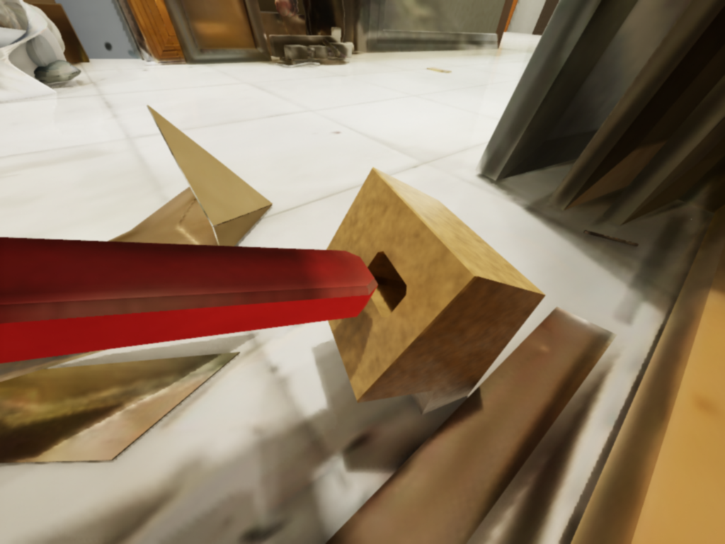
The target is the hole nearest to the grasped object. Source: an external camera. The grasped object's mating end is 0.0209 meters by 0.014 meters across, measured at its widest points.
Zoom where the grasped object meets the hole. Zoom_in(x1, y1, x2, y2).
zoom_in(50, 30, 480, 460)
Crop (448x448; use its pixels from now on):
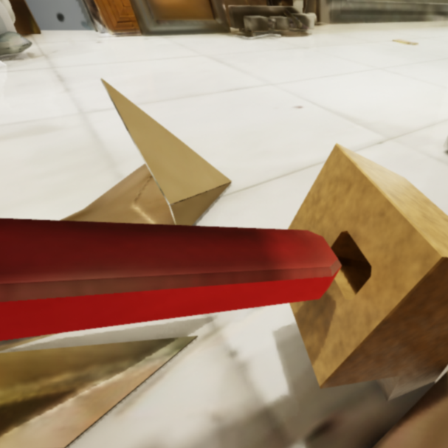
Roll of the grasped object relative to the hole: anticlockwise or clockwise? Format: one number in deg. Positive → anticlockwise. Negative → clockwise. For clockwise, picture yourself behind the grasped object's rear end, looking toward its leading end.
-1
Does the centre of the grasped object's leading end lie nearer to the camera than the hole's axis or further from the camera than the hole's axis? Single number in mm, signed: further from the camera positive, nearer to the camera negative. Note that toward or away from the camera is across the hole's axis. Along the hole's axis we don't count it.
3.0
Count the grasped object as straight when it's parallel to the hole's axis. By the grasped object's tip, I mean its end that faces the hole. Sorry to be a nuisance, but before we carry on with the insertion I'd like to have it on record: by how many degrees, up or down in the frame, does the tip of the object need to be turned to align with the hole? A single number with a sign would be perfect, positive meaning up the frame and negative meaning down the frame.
-10°
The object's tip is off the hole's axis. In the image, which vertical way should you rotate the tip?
Down
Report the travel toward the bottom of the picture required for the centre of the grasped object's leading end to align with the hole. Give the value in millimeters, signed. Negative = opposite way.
-0.8
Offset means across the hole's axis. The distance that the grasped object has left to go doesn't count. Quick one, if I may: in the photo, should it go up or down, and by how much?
Up, 0.8 mm
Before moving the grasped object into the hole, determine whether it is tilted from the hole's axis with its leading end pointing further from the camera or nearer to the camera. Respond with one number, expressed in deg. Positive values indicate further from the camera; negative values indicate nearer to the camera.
-1
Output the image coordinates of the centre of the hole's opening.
(346, 264)
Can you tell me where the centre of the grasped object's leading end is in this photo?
(327, 263)
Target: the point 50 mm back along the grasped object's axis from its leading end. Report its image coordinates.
(149, 269)
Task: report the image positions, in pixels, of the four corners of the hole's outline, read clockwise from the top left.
(344, 227), (374, 271), (348, 304), (323, 258)
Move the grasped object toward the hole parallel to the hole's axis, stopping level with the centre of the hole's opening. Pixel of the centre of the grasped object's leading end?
(340, 265)
